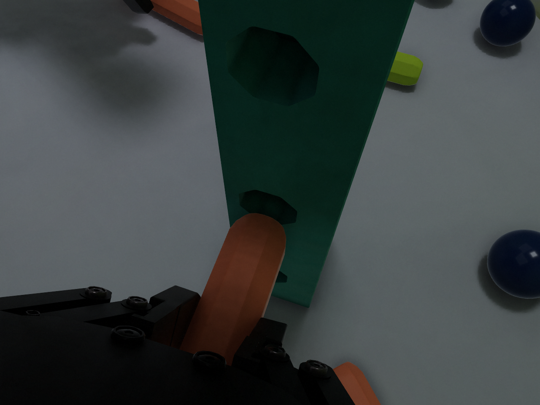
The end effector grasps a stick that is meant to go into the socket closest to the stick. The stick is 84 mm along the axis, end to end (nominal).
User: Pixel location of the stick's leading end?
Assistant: (264, 223)
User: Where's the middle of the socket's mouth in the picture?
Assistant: (267, 208)
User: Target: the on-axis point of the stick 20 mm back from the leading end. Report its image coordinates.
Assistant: (243, 278)
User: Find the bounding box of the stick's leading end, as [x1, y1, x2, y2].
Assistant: [242, 211, 286, 235]
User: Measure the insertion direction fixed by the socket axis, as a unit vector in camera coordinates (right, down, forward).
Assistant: [0.32, -0.83, 0.46]
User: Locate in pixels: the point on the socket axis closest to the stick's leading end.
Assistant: (263, 219)
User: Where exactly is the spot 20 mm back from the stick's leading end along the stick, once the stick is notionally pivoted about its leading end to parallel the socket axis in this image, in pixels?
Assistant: (243, 278)
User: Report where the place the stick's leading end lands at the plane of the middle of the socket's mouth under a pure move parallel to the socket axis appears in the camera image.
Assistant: (268, 212)
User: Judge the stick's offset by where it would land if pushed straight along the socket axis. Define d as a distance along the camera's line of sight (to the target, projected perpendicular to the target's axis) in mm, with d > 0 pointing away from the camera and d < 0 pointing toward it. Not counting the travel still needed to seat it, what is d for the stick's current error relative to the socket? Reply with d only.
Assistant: 2.6
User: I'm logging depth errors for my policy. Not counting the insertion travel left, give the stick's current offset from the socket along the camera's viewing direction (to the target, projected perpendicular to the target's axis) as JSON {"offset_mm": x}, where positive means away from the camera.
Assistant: {"offset_mm": 2.6}
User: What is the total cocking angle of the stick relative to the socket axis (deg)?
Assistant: 0
